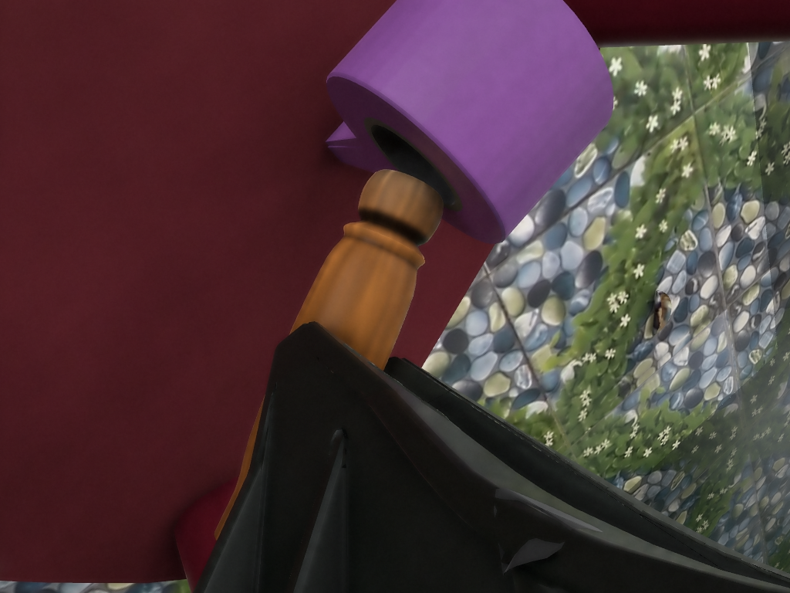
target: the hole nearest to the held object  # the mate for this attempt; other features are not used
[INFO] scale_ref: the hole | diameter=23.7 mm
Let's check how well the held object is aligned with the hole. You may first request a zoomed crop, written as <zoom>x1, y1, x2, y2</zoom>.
<zoom>220, 40, 530, 350</zoom>
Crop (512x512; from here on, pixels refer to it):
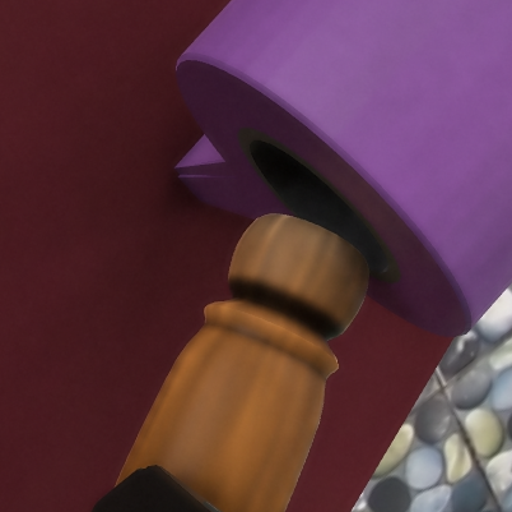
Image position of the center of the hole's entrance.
[318, 208]
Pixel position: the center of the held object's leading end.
[315, 240]
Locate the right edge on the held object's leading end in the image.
[371, 268]
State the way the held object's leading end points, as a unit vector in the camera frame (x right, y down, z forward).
[0.40, -0.91, 0.11]
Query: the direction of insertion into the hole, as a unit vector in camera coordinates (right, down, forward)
[0.67, -0.75, 0.04]
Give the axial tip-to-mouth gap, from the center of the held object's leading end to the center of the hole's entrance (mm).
2 mm
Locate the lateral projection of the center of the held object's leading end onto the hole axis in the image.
[306, 222]
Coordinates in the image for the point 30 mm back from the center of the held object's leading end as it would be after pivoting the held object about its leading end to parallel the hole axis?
[164, 407]
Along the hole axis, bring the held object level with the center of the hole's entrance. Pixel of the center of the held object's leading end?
[326, 227]
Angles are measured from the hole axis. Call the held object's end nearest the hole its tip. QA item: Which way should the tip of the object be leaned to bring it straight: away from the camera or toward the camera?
The tip should be leaned 6.5° toward the camera.
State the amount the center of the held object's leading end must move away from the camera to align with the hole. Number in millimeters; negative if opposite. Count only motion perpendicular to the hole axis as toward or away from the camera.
-5
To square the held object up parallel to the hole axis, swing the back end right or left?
left
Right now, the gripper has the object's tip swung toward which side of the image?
Left
